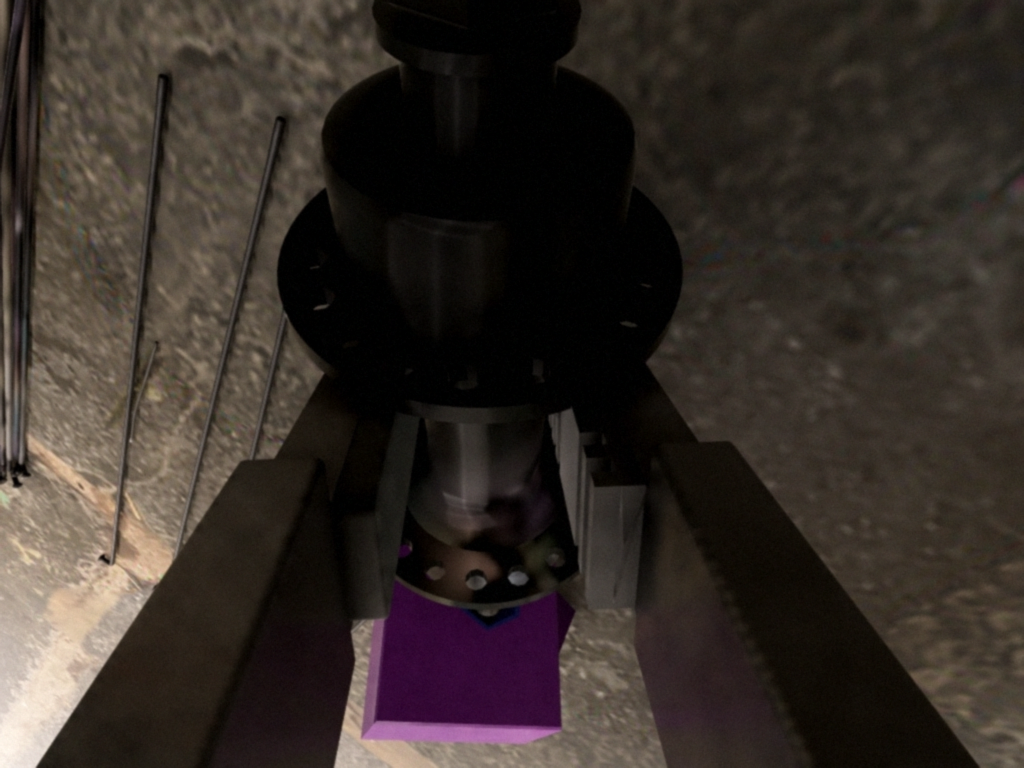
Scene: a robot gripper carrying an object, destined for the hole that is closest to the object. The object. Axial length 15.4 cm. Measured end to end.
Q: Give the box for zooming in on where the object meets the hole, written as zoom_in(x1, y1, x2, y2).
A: zoom_in(400, 430, 680, 710)
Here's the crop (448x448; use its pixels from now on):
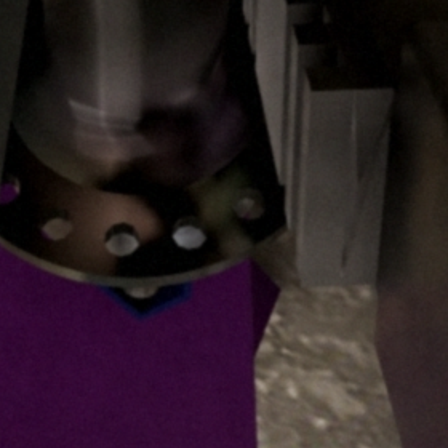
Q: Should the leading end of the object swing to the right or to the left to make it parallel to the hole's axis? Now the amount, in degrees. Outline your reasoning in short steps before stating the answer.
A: Leading end at [141, 273]
50 mm back along its center line: [138, 95]
If it were straight, that would be at [261, 140]
The difference has a component of 118.0 px to the left
At about 9.27 px/mm, that's 118.0 / 9.27 = 12.7 mm
Its rear end leans asin(12.7 / 50) = 15° that way, so its leading end points to the right
=> left, 15°
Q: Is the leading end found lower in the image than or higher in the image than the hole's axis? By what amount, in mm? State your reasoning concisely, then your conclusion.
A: Leading end at [141, 273], hole at [145, 262]
Gap along the axis ≈ 9.2 mm
Pushed straight in, it lands at [126, 290]
Its miss has a component of 30.0 px toward the bottom of the picture
Scale that way ≈ 6.78 px/mm
Offset = 30.0 / 6.78 = 4.4 mm
=> lower, 4.4 mm
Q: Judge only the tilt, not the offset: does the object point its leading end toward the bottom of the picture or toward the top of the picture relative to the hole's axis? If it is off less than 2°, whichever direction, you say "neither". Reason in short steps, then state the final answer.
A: Leading end at [141, 273]
50 mm back along its center line: [138, 95]
If it were straight, that would be at [261, 140]
The difference has a component of 38.8 px toward the top of the picture
At about 8.95 px/mm, that's 38.8 / 8.95 = 4.3 mm
Its rear end leans asin(4.3 / 50) = 5° that way, so its leading end points toward the bottom of the picture
=> down
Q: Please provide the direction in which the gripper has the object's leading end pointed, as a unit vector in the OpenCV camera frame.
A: [-0.02, 0.63, 0.78]
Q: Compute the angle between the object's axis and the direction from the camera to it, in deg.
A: 21°
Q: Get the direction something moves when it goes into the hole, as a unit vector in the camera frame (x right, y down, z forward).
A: [-0.28, 0.54, 0.80]
